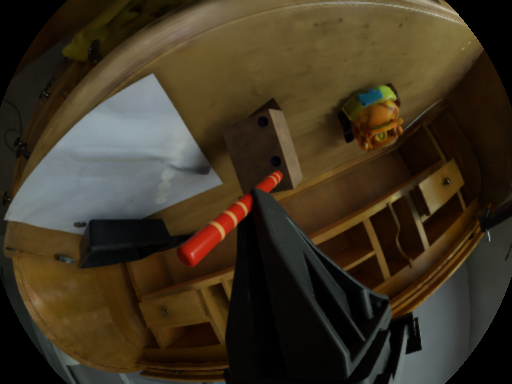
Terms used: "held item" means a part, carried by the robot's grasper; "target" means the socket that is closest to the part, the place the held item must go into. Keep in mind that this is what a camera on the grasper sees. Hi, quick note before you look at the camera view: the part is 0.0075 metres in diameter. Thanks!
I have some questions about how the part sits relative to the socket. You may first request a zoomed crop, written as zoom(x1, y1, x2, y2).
zoom(230, 110, 330, 210)
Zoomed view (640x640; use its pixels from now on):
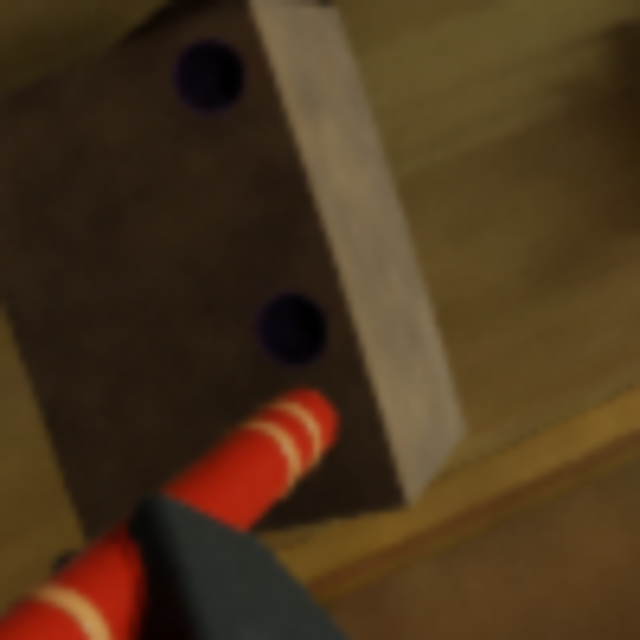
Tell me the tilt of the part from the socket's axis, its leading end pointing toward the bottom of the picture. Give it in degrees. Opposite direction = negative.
0
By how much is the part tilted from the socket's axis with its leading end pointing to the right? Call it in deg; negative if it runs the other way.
-1
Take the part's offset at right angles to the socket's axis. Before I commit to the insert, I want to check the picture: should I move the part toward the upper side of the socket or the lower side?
Move it toward the upper side in the picture.
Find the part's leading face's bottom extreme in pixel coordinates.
(304, 452)
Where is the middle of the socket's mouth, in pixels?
(291, 329)
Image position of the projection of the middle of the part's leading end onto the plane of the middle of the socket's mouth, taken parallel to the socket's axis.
(361, 373)
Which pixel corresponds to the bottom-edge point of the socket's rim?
(290, 364)
